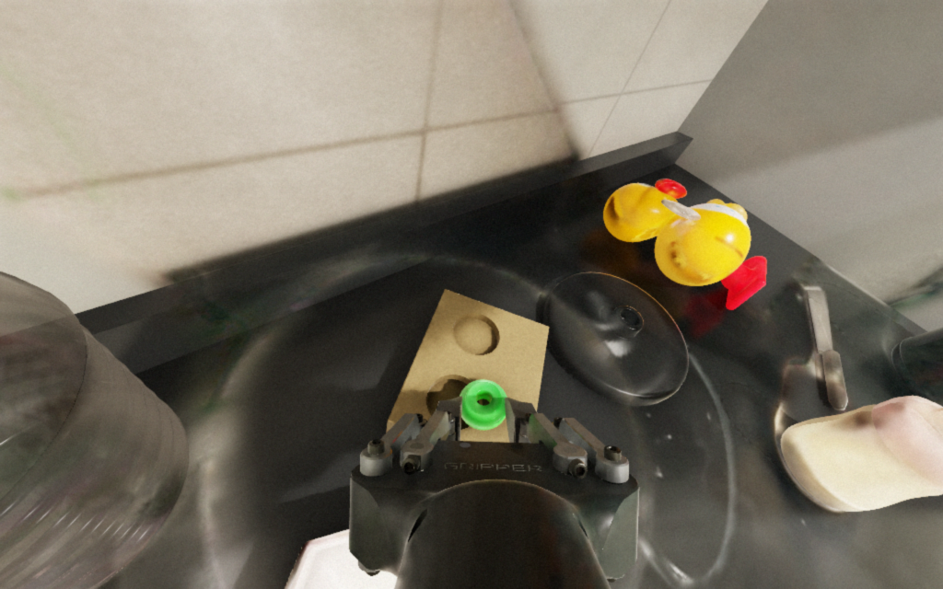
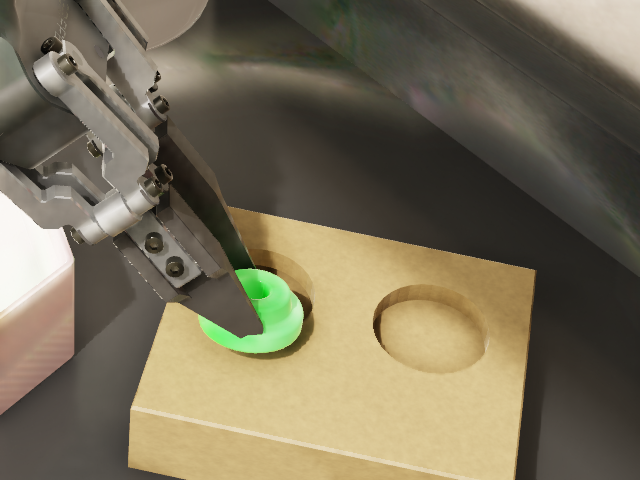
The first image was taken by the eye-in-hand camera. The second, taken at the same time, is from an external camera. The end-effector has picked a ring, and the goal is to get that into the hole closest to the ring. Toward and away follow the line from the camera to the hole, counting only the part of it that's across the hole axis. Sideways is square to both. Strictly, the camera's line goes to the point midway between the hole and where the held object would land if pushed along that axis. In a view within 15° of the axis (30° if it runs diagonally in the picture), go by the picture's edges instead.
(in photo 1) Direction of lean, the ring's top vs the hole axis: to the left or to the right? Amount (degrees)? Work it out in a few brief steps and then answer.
Bottom at (483, 405)
10 mm back along its center line: (483, 399)
If it were straight, that would be at (486, 400)
The difference has a component of 3.2 px to the left
At about 1.57 px/mm, that's 3.2 / 1.57 = 2.0 mm
Its top leans asin(2.0 / 10) = 12° that way, so its bottom points to the right
Answer: left, 12°
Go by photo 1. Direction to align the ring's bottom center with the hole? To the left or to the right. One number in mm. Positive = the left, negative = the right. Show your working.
Bottom at (483, 405), hole at (454, 400)
Gap along the axis ≈ 5.4 mm
Pushed straight in, it lands at (481, 408)
Its miss has a component of 26.5 px to the right
Scale that way ≈ 1.49 px/mm
Offset = 26.5 / 1.49 = 17.8 mm
Answer: 17.8
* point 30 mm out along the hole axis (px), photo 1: (463, 382)
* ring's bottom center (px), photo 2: (249, 322)
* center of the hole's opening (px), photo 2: (256, 291)
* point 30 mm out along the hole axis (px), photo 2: (265, 226)
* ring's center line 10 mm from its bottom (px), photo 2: (253, 296)
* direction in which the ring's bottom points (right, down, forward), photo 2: [-0.14, 0.83, 0.54]
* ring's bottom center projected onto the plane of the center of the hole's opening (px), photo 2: (248, 333)
